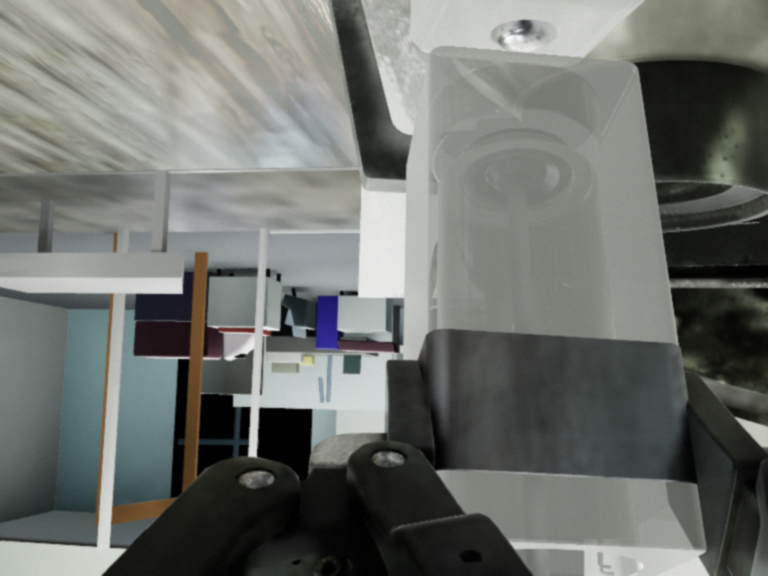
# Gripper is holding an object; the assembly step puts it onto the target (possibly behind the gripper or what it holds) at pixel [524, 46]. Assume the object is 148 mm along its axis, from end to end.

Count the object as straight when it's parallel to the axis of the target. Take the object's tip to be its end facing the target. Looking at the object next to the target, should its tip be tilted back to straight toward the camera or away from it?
Its tip should be tilted back toward the camera.

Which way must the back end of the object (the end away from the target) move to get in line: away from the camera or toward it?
Away from the camera

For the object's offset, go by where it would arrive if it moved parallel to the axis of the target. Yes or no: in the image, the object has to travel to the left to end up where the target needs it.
No

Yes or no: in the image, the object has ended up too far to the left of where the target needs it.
Yes

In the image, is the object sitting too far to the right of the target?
No

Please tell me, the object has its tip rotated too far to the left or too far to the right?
Too far to the left.

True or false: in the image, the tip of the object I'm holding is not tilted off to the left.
False

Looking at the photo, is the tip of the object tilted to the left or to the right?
To the left.

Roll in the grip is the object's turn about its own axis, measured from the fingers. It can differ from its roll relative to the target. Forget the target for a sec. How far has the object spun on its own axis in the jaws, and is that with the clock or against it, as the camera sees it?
4 degrees with the clock

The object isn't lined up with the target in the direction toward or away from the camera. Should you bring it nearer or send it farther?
Nearer

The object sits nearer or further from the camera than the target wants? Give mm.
Further, 6.8 mm.
